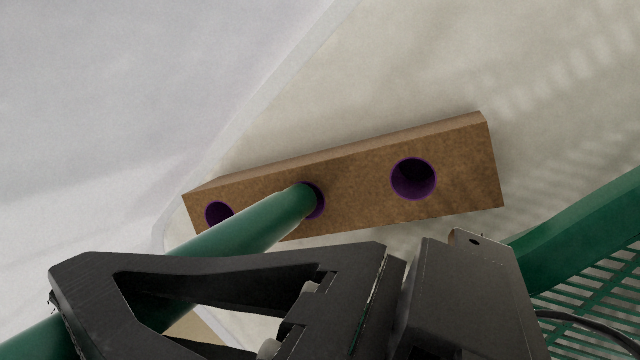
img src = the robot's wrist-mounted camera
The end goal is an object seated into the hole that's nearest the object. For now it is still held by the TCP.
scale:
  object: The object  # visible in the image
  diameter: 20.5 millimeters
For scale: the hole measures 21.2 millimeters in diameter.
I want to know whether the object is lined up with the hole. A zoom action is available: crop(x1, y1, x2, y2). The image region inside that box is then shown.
crop(190, 160, 330, 300)
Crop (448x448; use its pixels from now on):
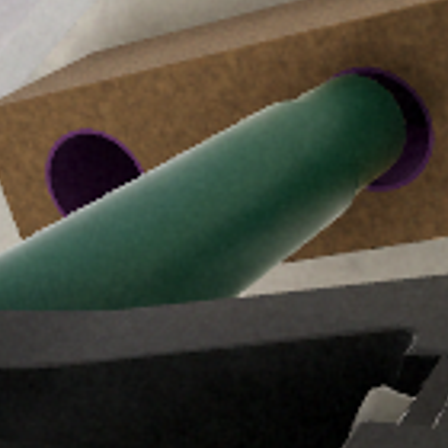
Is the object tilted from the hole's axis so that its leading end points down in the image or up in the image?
Down
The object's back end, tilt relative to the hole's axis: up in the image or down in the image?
Up
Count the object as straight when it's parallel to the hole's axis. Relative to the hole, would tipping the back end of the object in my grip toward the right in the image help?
Yes
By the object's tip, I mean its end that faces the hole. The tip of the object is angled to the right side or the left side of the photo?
It is angled to the right side.
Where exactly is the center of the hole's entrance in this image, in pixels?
[370, 129]
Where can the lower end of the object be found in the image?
[357, 125]
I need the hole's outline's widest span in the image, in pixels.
122
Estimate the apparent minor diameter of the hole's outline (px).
106
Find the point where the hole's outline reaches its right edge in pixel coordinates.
[429, 136]
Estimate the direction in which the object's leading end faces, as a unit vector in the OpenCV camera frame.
[0.40, -0.25, 0.88]
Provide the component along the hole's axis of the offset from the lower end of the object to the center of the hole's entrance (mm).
3
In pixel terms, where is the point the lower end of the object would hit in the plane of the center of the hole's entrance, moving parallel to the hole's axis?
[364, 119]
